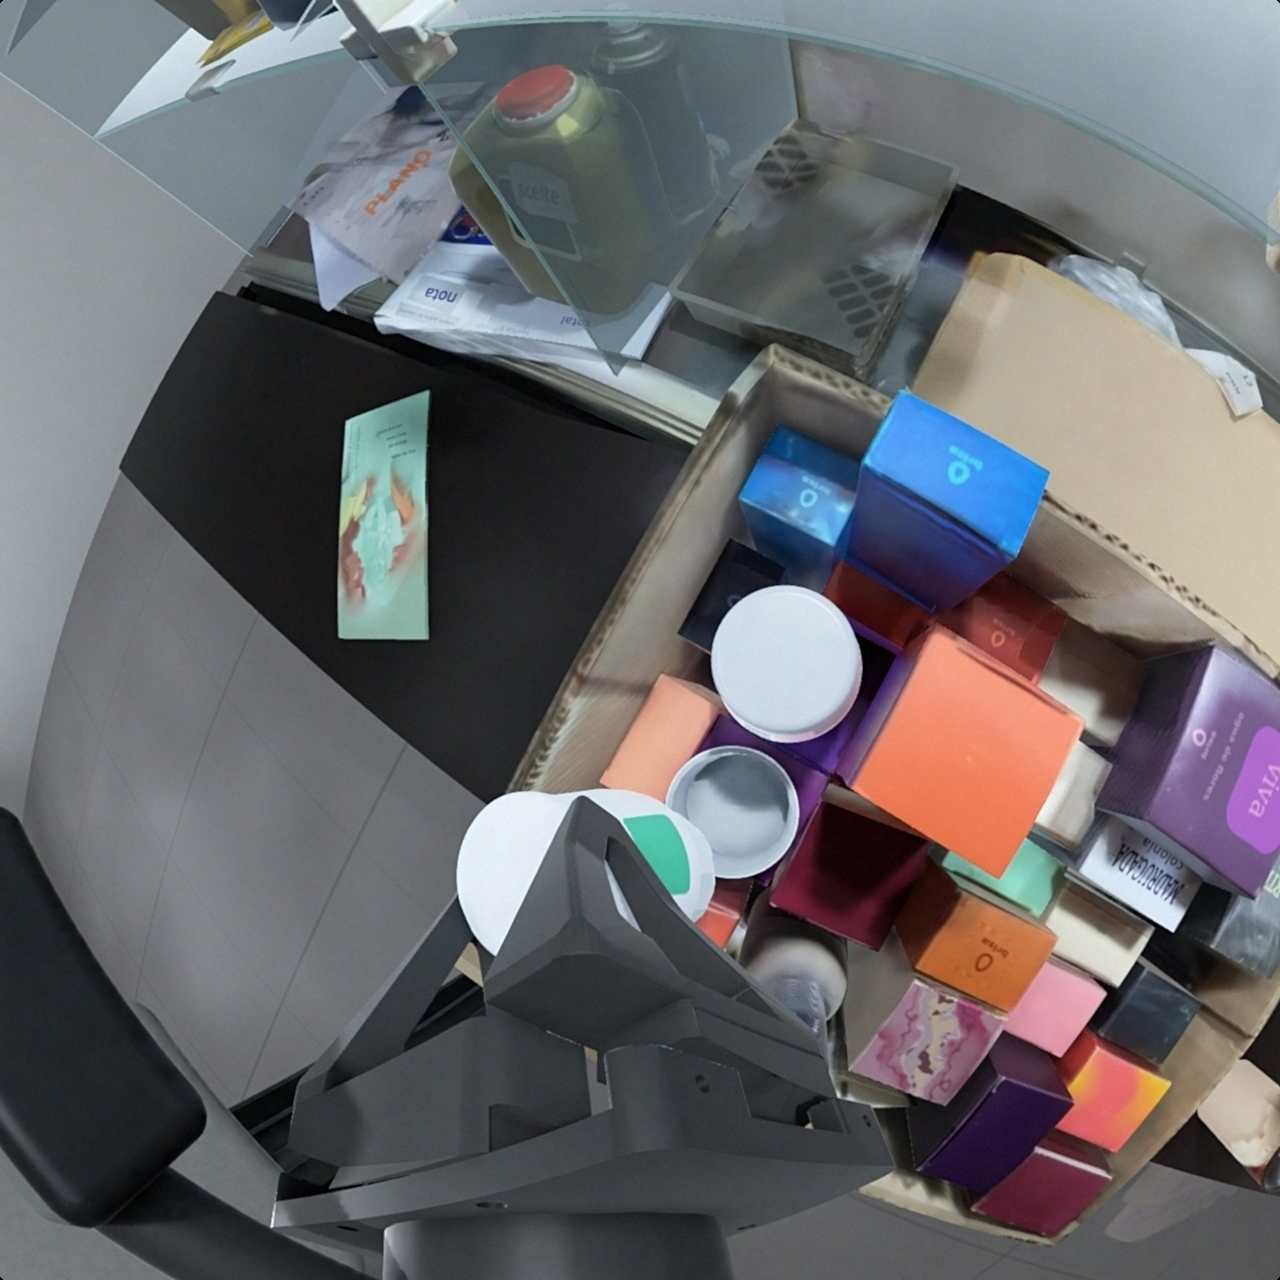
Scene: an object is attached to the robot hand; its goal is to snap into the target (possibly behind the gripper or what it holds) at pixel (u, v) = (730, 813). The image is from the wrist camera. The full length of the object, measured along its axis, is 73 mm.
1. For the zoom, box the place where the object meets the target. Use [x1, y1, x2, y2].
[430, 640, 870, 1080]
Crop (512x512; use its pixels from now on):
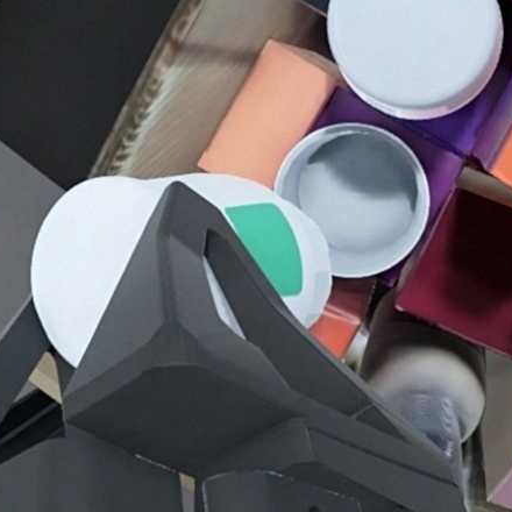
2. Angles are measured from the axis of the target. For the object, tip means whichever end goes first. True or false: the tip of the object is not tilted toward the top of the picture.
True
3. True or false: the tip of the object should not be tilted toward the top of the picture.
False
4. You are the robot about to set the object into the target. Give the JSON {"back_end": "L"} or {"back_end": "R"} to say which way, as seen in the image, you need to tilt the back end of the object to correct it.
{"back_end": "R"}
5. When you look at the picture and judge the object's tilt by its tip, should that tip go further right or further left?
The tip should go further left.
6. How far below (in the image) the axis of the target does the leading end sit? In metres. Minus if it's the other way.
0.0165
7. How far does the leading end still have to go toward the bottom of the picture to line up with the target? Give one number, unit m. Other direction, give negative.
-0.0165
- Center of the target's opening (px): x=350, y=201
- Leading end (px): x=261, y=271
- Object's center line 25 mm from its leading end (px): x=216, y=274
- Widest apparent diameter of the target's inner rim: 140 px
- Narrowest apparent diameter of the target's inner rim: 137 px
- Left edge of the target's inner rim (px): x=280, y=199
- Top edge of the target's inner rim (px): x=350, y=130
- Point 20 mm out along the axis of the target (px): x=342, y=211
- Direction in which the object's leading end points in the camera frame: [0.50, 0.29, 0.82]
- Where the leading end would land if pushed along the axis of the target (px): x=287, y=246
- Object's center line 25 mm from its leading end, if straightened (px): x=238, y=293
